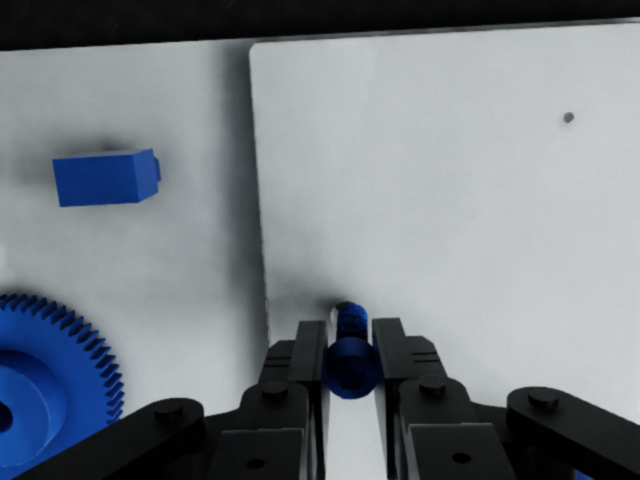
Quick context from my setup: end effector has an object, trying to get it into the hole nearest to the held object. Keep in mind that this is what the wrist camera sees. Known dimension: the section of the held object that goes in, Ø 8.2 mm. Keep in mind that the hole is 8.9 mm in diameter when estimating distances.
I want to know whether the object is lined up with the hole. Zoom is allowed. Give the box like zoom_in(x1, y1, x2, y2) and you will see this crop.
zoom_in(300, 280, 410, 390)
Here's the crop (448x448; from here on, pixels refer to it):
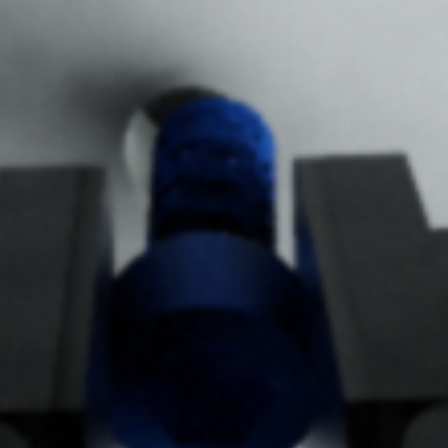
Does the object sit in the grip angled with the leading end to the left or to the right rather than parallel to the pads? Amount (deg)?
3 deg right
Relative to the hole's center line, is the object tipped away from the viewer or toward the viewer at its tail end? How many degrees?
10 deg away
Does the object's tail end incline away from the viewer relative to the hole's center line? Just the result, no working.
Yes
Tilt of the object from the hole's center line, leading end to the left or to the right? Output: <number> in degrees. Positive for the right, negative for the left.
-1
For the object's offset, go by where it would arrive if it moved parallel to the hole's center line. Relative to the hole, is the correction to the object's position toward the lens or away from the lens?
Away from the lens
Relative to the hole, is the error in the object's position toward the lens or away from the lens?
Toward the lens
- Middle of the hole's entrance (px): [191, 149]
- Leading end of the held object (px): [213, 148]
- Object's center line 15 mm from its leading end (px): [210, 271]
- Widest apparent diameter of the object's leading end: 123 px
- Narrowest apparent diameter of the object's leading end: 105 px
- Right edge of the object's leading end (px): [275, 152]
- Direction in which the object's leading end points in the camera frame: [0.06, -0.40, 0.91]
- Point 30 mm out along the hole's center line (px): [179, 334]
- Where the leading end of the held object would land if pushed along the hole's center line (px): [214, 129]
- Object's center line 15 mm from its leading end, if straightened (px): [210, 234]
